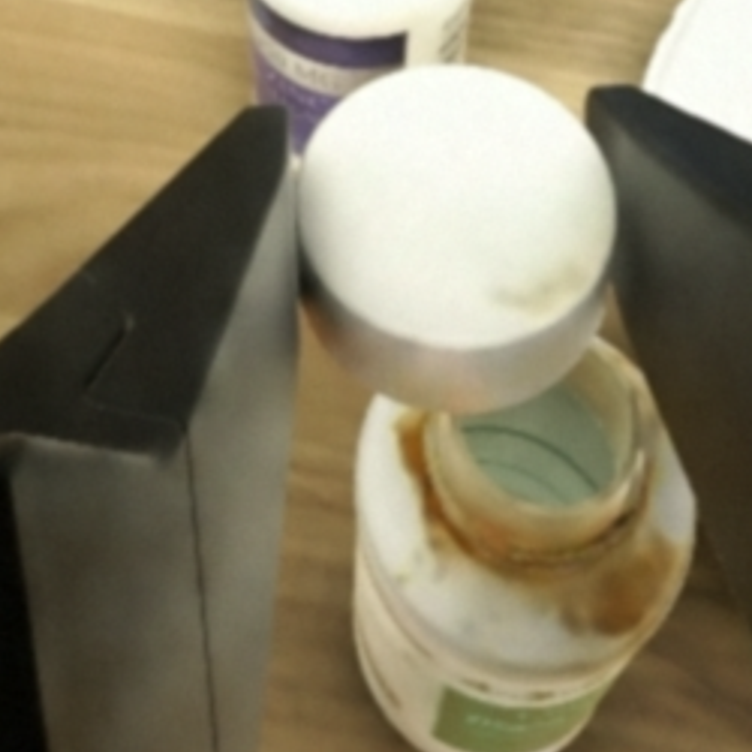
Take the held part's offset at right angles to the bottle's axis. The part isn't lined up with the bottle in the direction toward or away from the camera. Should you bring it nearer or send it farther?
Farther

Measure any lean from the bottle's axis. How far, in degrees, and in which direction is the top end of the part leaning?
3° to the left

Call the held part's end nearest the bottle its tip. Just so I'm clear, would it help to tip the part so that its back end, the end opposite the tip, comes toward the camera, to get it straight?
Yes

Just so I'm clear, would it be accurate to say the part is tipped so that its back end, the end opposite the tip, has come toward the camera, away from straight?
No

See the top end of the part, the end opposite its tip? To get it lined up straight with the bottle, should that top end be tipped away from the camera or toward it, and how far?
Toward the camera, 3 degrees.

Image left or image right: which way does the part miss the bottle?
Image left

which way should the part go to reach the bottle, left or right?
right

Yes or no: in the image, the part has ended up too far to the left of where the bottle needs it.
Yes
